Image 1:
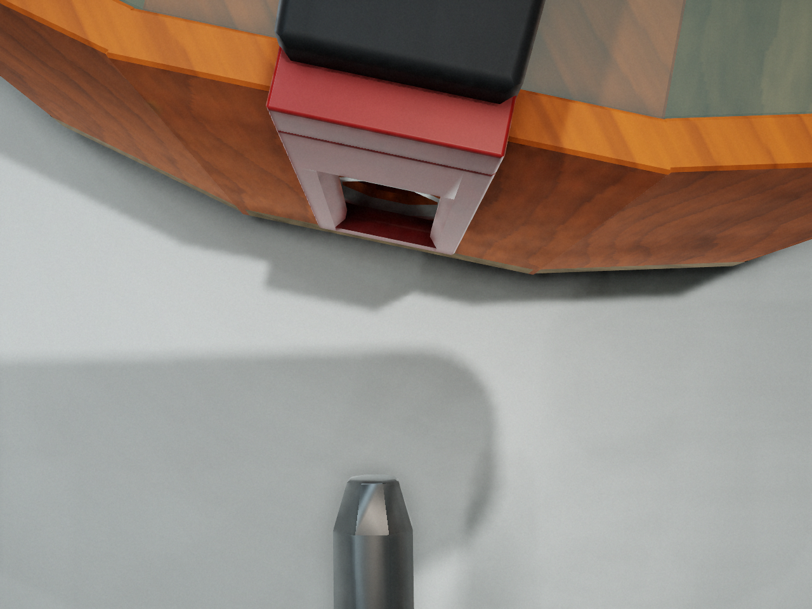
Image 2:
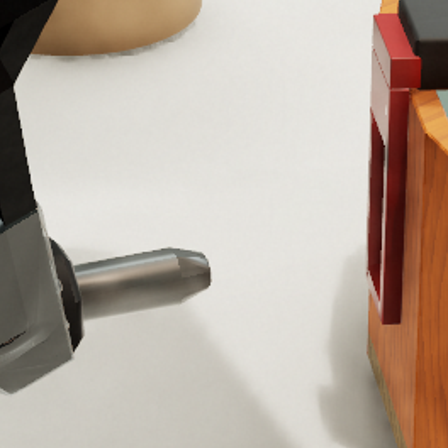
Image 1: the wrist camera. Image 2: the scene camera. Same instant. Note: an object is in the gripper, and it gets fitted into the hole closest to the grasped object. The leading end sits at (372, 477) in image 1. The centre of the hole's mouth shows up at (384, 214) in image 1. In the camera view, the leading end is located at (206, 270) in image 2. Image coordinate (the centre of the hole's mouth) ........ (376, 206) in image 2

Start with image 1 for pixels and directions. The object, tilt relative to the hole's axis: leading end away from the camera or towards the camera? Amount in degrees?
towards, 1°
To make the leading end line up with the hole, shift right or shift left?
left
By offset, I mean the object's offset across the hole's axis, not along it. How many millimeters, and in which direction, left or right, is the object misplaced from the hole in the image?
4.0 mm, right
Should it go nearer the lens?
Yes
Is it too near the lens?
No
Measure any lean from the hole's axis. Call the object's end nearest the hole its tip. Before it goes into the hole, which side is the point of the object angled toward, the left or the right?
It's angled toward the left.
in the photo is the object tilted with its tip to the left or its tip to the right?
left
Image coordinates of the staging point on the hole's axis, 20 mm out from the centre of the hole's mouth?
(343, 417)
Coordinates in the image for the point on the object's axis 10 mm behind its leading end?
(374, 576)
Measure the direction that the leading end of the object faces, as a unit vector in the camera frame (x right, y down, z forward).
[-0.02, -1.00, 0.06]
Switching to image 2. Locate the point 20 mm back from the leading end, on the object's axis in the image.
(75, 295)
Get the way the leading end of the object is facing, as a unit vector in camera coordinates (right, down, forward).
[0.92, -0.19, 0.35]
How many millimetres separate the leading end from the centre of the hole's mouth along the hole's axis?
25.7 mm
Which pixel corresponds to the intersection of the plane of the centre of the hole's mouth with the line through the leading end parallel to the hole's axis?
(380, 260)
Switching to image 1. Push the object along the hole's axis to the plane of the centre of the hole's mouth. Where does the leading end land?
(421, 233)
